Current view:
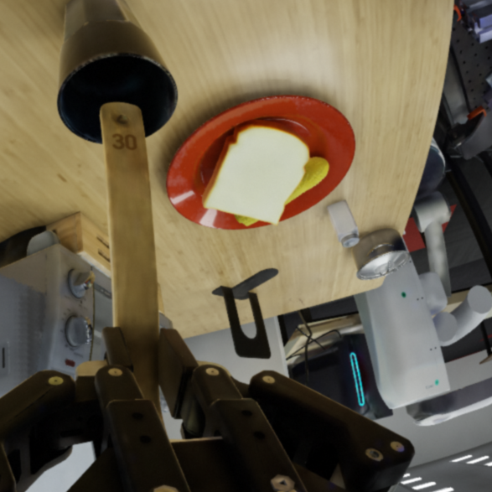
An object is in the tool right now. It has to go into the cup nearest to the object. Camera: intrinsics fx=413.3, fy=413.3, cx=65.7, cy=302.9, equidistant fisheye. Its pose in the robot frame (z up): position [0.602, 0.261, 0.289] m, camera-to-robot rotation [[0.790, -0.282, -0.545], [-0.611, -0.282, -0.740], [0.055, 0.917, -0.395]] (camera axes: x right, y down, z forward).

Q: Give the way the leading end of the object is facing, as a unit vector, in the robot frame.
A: [0.09, 0.01, -1.00]
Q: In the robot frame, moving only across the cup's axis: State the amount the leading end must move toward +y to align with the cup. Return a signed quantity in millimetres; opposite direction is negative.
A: -6
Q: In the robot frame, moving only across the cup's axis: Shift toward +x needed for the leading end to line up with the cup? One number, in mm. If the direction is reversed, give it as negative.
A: -3
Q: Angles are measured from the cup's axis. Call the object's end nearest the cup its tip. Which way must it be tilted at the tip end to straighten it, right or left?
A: left
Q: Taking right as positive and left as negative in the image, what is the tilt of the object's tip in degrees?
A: 5°
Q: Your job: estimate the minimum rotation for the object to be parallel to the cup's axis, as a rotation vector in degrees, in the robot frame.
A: [-1, 5, 0]
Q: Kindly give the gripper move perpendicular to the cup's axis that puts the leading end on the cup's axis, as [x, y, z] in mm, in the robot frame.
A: [-2.8, -6.5, 0.0]
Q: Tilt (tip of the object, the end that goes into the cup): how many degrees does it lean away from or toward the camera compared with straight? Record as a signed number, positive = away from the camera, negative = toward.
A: -3°
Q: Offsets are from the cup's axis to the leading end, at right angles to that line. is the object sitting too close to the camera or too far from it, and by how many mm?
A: too close to the camera, 7 mm
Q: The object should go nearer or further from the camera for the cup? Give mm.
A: Further, 7 mm.
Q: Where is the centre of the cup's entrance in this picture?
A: [118, 103]
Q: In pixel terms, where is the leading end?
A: [119, 106]
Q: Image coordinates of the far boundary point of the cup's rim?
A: [126, 142]
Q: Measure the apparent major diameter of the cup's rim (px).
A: 115
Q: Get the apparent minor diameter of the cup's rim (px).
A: 86
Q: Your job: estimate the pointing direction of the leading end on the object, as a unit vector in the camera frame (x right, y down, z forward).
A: [0.01, -0.94, 0.33]
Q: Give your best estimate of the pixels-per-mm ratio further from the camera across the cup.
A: 1.2
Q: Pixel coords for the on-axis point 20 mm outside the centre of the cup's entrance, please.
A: [122, 123]
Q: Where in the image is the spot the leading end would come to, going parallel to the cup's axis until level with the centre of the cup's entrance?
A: [116, 95]
